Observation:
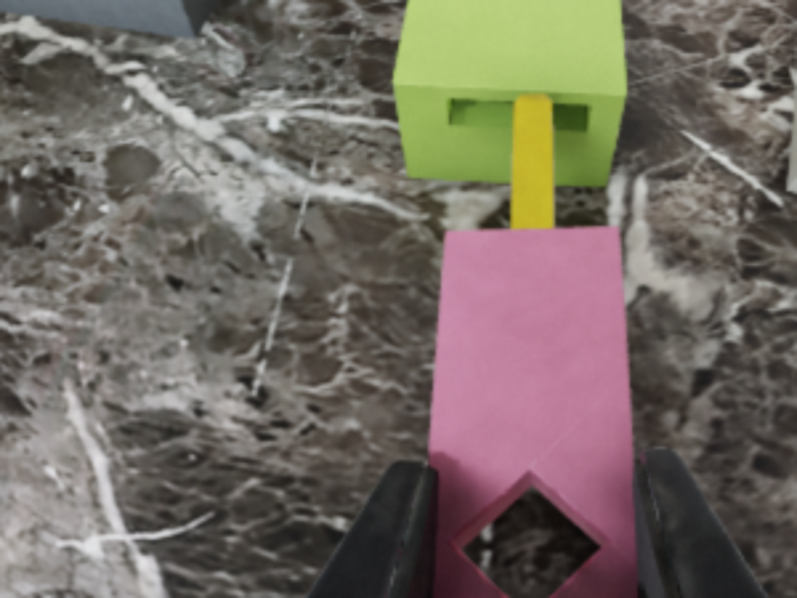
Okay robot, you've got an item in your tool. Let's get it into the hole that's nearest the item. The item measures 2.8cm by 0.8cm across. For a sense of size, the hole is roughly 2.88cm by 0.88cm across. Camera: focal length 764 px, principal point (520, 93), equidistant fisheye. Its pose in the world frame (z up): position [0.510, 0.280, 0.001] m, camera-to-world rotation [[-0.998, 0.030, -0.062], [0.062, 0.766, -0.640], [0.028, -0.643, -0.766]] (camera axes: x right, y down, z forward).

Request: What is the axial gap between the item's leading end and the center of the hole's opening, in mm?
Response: 3
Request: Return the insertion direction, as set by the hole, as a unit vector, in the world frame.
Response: [-0.10, -0.99, 0.00]
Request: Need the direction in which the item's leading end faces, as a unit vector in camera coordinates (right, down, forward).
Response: [0.01, -0.73, 0.69]
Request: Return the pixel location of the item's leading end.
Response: (533, 101)
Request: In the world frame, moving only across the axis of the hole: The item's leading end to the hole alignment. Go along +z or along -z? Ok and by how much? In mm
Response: 9 mm -z
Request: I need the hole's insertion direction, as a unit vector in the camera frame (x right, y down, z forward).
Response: [0.04, -0.76, 0.64]
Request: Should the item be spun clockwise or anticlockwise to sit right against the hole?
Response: clockwise
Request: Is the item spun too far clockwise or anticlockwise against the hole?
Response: anticlockwise
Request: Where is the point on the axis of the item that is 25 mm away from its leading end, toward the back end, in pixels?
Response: (533, 210)
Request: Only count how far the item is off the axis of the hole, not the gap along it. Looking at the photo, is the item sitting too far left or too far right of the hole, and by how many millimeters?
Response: Too far right, 3 mm
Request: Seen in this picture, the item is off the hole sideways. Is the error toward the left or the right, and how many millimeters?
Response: Toward the right, 3 mm
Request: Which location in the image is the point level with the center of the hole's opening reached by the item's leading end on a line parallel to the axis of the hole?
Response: (534, 88)
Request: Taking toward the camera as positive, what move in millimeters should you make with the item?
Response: -9 mm
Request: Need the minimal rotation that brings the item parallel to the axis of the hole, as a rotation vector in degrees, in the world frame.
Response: [-3, 0, -1]
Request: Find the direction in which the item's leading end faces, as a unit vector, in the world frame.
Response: [-0.08, -1.00, -0.06]
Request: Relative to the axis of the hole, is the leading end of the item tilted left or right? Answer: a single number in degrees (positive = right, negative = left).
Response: -1
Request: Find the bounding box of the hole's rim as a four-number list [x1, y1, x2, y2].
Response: [446, 98, 592, 132]
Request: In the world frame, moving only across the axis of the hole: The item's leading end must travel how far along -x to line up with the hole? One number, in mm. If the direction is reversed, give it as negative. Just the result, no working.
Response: -3
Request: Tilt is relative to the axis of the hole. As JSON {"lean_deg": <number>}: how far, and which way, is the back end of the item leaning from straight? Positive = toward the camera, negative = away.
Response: {"lean_deg": 3}
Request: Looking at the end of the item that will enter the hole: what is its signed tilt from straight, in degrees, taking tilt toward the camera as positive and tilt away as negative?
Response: -3°
